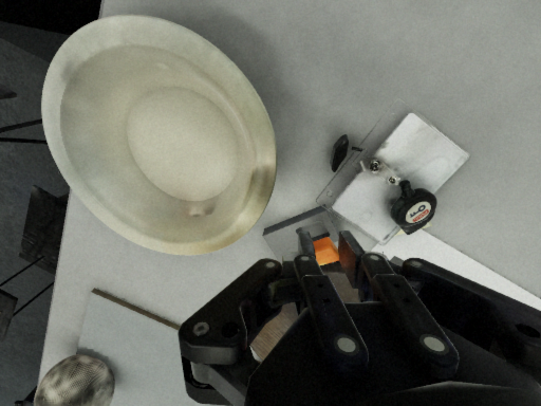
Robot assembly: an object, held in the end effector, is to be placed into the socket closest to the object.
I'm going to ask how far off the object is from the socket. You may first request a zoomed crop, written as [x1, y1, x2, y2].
[280, 190, 390, 300]
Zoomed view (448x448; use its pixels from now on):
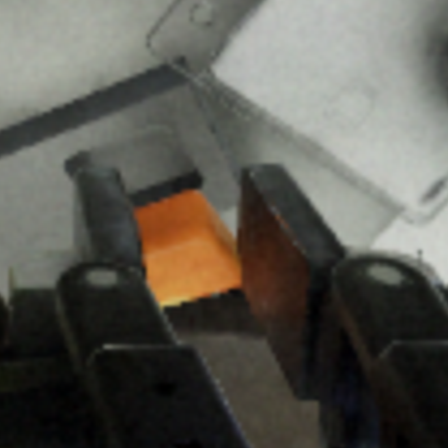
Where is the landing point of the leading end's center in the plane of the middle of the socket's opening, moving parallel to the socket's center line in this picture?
[159, 170]
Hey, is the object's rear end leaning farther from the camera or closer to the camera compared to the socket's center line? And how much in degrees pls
farther, 7.3°
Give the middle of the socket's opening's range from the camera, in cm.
20.6 cm
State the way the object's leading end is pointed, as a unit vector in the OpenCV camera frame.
[0.08, -0.55, 0.83]
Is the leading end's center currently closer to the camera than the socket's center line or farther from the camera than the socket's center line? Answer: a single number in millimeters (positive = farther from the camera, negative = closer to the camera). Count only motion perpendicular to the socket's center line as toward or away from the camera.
-1
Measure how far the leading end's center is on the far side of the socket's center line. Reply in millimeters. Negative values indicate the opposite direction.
-1
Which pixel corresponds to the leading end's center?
[165, 229]
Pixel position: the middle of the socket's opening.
[133, 174]
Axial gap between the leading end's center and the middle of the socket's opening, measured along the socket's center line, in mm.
20 mm
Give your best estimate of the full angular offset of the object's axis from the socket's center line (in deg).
7.4°
